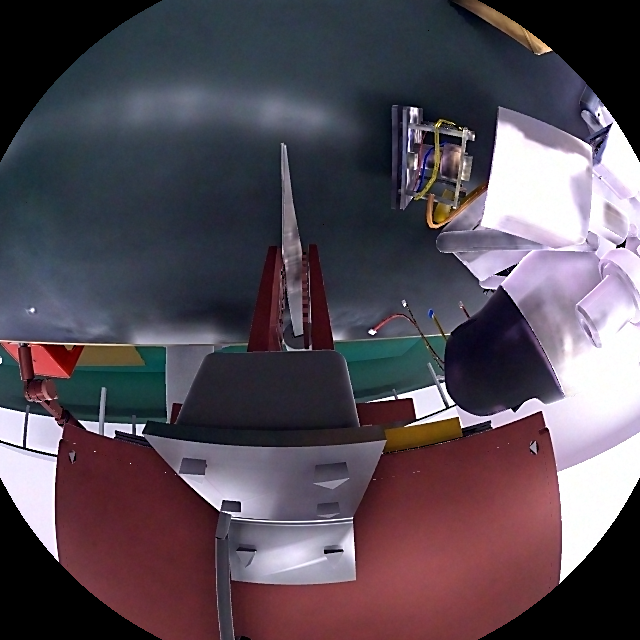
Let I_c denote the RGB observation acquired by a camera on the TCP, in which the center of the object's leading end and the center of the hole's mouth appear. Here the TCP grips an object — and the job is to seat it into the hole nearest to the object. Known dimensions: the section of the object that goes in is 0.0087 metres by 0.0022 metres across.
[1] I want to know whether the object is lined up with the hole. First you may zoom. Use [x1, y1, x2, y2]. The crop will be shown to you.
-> [240, 280, 340, 380]
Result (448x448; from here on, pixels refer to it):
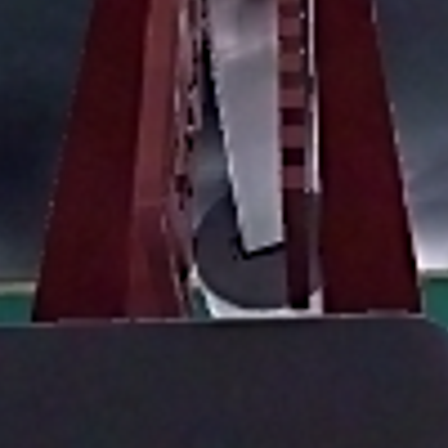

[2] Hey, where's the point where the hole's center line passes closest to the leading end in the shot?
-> (266, 238)

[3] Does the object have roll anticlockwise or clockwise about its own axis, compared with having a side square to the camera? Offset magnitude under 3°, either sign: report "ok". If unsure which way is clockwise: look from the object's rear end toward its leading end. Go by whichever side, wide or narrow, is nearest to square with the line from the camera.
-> Anticlockwise

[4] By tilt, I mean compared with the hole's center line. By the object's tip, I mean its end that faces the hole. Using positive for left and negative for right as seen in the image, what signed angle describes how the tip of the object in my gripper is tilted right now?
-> 4°

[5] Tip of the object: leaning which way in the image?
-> Left

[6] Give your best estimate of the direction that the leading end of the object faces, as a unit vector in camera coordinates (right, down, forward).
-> [-0.03, 0.51, 0.86]

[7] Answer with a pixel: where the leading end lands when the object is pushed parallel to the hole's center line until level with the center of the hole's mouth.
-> (271, 243)

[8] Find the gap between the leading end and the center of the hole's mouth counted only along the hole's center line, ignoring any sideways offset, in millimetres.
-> 2 mm

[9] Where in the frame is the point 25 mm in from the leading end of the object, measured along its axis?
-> (262, 152)

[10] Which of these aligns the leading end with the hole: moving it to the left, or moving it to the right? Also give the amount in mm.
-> Left, 1 mm

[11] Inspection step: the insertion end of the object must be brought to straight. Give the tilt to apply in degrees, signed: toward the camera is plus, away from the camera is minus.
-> 3°

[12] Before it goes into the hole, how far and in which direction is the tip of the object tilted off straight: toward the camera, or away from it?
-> 3° away from the camera

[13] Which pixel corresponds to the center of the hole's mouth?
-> (267, 243)

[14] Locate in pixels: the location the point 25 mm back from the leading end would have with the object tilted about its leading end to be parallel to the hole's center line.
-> (248, 146)

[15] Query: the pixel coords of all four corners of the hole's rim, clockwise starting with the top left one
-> (233, 238), (298, 226), (302, 247), (236, 260)

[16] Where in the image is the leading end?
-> (270, 238)

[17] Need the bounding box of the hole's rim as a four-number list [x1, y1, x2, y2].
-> [233, 226, 302, 260]

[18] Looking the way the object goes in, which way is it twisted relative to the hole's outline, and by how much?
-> Counterclockwise, 11°

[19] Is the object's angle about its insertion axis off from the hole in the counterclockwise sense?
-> Yes.

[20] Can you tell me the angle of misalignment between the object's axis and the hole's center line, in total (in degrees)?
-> 5°
